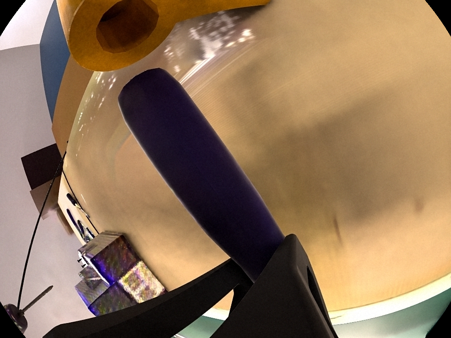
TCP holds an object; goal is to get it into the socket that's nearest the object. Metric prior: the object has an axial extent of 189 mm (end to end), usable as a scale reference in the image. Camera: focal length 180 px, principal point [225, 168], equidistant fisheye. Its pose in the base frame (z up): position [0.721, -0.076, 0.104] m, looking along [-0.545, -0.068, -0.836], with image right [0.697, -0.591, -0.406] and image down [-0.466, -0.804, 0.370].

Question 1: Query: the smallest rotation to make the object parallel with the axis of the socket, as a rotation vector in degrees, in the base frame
[-4, 0, 3]
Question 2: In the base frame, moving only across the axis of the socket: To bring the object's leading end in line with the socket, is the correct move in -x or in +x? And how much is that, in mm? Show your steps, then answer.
Move right ≈ 8.2 mm, along [0.81, 0.00, -0.58]
Move away from the camera ≈ -9.1 mm, along [-0.58, 0.00, -0.81]
x: 8.2 × 0.81 + -9.1 × -0.58 = 11.9 mm
So: 11.9 mm +x
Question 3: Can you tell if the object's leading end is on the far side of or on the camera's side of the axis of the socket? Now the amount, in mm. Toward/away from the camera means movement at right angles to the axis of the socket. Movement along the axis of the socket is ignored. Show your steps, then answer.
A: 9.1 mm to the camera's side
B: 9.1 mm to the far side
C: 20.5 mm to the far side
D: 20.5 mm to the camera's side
Leading end at [139, 83], socket at [128, 26]
Gap along the axis ≈ 19.3 mm
Pushed straight in, it lands at [119, 52]
Its miss has a component of 16.2 px away from the camera
Scale that way ≈ 1.78 px/mm
Offset = 16.2 / 1.78 = 9.1 mm
So: B
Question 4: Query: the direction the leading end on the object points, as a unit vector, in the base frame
[0.06, 1.00, 0.06]
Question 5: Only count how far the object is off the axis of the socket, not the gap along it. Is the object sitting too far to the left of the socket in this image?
Yes
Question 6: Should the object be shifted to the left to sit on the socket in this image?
No
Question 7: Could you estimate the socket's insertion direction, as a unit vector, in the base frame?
[0.00, 1.00, 0.00]
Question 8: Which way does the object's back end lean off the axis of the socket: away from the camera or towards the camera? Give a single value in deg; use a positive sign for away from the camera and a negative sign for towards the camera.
5
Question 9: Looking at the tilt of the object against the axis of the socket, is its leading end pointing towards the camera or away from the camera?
Towards
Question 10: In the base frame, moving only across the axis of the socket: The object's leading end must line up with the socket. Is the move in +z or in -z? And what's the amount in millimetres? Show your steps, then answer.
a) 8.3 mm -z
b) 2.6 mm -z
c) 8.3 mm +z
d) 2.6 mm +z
Move right ≈ 8.2 mm, along [0.81, 0.00, -0.58]
Move away from the camera ≈ -9.1 mm, along [-0.58, 0.00, -0.81]
z: 8.2 × -0.58 + -9.1 × -0.81 = 2.6 mm
So: d
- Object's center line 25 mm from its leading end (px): [178, 140]
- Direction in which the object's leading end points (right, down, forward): [-0.57, -0.80, -0.15]
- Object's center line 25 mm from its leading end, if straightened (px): [178, 139]
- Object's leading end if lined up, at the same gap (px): [151, 56]
